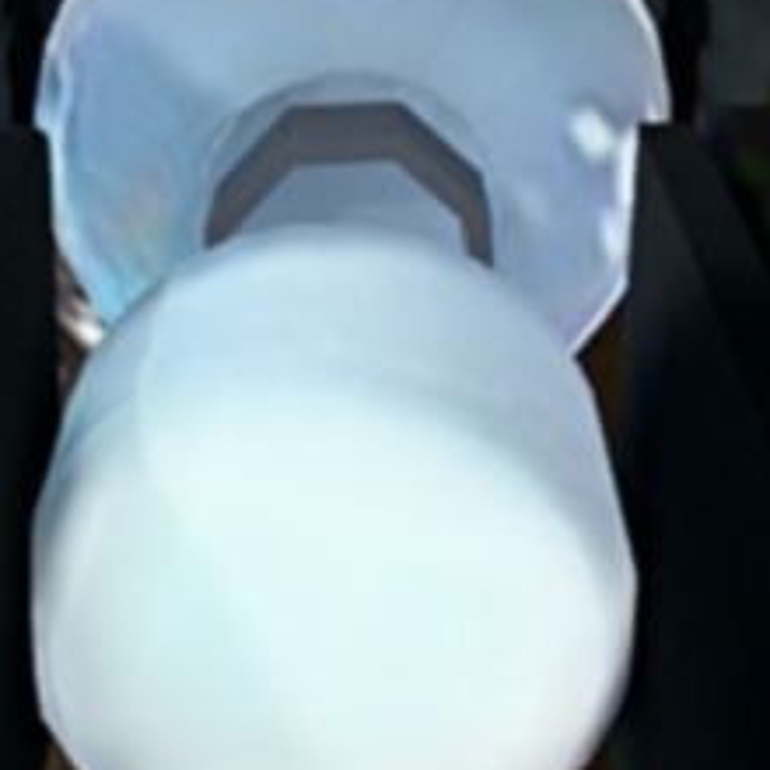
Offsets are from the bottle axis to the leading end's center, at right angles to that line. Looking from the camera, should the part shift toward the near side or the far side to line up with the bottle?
Far side

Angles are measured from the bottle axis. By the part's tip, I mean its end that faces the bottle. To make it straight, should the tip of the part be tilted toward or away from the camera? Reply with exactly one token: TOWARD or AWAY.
AWAY

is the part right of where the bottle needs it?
no
